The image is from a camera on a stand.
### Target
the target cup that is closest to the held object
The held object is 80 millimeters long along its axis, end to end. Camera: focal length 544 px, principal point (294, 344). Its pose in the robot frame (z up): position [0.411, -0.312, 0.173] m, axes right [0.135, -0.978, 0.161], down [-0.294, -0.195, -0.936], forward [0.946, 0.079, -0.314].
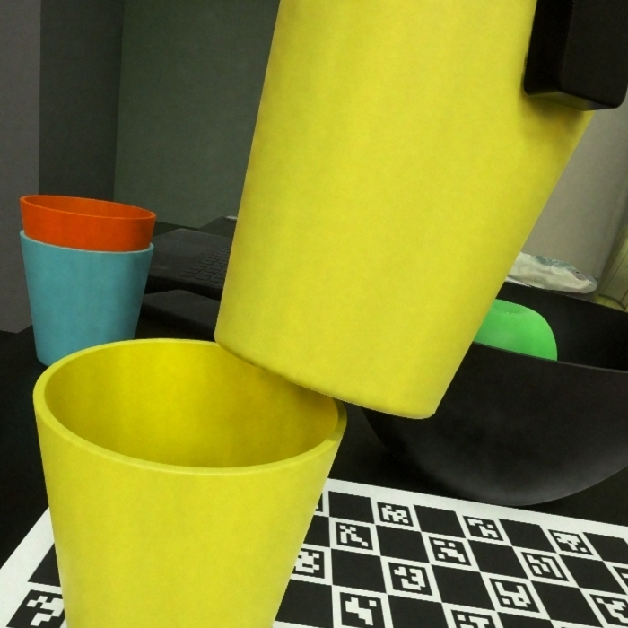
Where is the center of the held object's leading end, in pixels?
(320, 378)

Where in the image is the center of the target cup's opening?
(199, 389)

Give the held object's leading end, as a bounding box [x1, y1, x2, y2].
[212, 340, 430, 422]

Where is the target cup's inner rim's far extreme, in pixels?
(217, 344)

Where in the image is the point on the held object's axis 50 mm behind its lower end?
(387, 188)

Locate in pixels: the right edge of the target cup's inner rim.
(338, 410)

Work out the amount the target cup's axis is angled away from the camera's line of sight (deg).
66°

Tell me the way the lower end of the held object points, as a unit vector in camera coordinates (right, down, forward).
[-0.33, 0.94, 0.07]

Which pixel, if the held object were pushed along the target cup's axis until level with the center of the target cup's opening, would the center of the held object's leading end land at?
(314, 409)

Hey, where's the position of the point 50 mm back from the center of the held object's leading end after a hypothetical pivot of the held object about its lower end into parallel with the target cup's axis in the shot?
(360, 174)

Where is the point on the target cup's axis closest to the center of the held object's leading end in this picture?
(203, 357)

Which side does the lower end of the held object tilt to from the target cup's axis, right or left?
Left

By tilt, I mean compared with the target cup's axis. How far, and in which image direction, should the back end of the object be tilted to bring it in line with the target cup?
10° to the left

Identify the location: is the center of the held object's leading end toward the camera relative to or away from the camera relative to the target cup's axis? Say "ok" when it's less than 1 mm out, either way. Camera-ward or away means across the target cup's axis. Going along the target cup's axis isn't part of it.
Toward

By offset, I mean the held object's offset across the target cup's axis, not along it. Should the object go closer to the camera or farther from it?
Farther

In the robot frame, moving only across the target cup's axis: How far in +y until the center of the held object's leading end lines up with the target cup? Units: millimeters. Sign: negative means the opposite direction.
30.3

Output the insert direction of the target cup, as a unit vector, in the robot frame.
[0.00, 0.00, -1.00]

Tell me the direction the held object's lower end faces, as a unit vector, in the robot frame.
[-0.25, 0.14, -0.96]

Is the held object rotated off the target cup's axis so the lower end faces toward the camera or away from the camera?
Toward

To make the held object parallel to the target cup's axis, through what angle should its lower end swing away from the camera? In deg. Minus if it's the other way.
14

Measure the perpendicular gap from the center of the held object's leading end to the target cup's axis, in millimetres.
30.4 mm
